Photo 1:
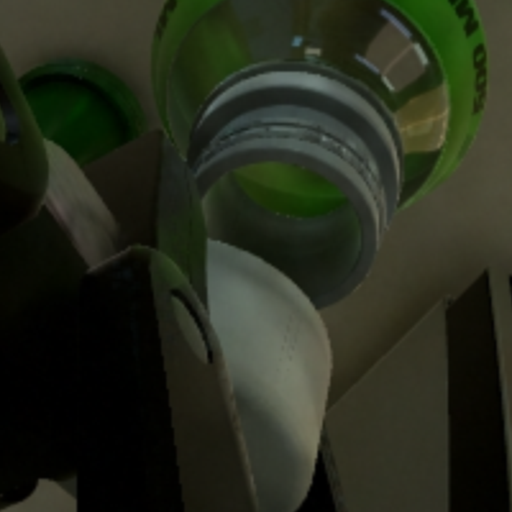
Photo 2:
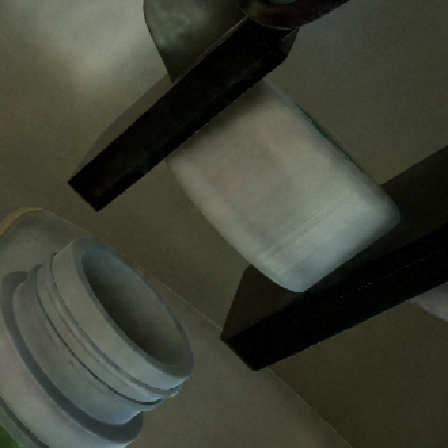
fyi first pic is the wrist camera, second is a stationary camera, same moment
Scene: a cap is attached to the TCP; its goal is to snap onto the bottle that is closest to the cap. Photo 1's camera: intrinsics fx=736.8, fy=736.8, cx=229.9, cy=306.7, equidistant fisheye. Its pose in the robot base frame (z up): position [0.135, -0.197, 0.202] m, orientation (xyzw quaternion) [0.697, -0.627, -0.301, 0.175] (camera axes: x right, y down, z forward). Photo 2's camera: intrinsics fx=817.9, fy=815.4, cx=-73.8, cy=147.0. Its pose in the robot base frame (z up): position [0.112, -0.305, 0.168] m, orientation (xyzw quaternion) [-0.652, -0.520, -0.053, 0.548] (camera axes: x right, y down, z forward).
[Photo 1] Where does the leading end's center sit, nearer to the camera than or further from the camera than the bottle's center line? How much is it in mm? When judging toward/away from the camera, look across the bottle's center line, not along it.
Further, 4 mm
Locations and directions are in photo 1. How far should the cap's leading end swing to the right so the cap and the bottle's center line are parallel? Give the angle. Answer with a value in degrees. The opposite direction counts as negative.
-0.3
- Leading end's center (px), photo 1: (198, 342)
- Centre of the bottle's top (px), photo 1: (277, 237)
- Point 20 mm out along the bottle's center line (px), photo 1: (249, 341)
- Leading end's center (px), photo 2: (227, 213)
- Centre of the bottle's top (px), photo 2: (133, 303)
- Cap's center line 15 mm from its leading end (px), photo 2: (311, 145)
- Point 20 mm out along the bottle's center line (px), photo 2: (241, 218)
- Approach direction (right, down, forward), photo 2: [-0.64, 0.66, 0.39]
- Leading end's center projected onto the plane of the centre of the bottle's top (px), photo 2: (137, 285)
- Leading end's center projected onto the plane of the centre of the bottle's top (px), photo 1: (230, 252)
